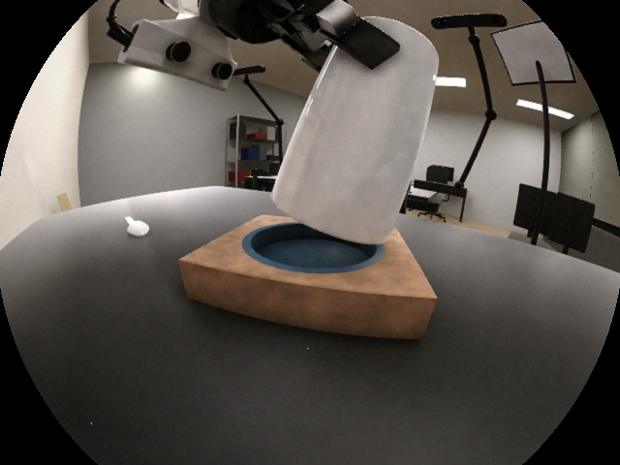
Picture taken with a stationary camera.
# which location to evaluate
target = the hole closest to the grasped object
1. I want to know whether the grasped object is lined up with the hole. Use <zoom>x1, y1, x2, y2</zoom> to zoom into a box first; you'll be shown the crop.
<zoom>110, 40, 470, 400</zoom>
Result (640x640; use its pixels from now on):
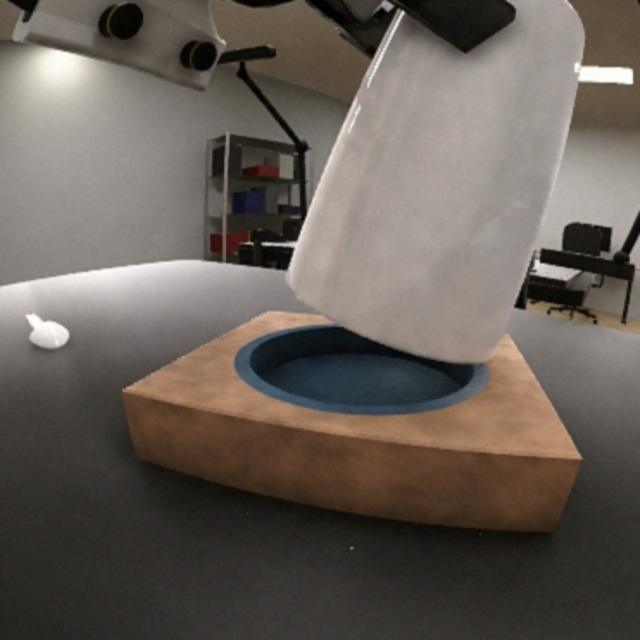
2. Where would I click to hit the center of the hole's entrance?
(362, 355)
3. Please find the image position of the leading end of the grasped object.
(392, 309)
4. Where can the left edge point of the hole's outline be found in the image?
(254, 348)
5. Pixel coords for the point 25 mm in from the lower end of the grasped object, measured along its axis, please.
(414, 249)
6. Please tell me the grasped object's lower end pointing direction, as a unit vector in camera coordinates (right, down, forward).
[-0.32, 0.88, 0.35]
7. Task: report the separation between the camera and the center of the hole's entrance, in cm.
15.0 cm
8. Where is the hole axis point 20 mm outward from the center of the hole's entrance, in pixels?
(365, 305)
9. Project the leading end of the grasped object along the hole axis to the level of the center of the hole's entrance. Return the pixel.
(388, 354)
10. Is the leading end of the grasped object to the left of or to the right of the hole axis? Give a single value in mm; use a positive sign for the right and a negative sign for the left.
10
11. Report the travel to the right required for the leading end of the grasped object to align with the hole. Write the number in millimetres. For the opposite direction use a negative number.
-10
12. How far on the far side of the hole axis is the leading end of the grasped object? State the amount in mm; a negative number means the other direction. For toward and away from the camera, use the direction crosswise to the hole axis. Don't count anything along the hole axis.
4
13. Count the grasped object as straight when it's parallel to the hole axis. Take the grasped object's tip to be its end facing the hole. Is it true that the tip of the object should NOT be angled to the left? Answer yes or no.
yes
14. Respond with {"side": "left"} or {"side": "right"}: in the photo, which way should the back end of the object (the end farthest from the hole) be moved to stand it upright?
{"side": "left"}
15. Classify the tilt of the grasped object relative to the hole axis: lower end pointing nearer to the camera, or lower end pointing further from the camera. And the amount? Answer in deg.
3° further
